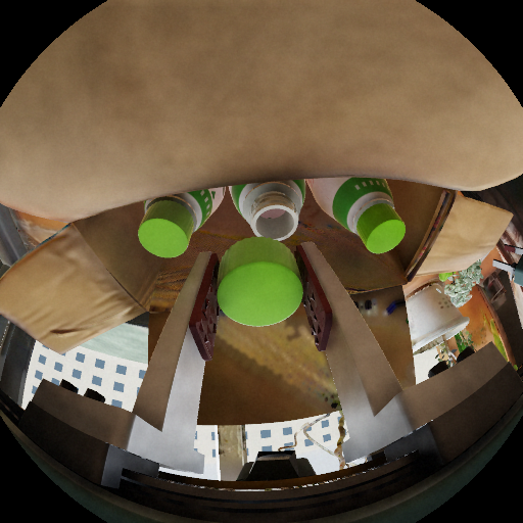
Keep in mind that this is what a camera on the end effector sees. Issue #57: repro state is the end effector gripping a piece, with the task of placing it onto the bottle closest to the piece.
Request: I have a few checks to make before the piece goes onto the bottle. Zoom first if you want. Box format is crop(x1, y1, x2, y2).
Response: crop(180, 180, 350, 350)
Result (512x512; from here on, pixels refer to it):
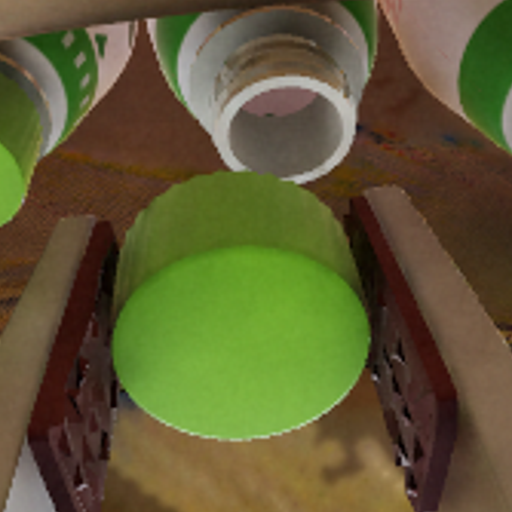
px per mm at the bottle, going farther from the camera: 4.4

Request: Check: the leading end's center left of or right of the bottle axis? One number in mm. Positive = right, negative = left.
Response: -10.4

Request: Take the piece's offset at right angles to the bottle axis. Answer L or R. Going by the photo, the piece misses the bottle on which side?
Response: L
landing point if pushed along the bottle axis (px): (224, 123)
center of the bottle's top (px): (286, 134)
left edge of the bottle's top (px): (216, 143)
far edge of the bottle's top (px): (290, 185)
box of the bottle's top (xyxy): [215, 76, 353, 186]
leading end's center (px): (235, 275)

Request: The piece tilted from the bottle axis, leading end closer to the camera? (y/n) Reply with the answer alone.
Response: no

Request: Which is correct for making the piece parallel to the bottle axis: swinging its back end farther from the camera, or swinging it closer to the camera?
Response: farther

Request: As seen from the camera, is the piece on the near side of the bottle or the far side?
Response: near

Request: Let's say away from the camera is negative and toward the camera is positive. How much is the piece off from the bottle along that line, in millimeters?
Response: +4.2 mm
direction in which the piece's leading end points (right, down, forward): [-0.06, -0.53, 0.84]

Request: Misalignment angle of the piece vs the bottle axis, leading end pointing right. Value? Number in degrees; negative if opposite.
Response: -1.7

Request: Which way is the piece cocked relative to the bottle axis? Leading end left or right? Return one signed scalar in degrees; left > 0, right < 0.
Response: 1.7
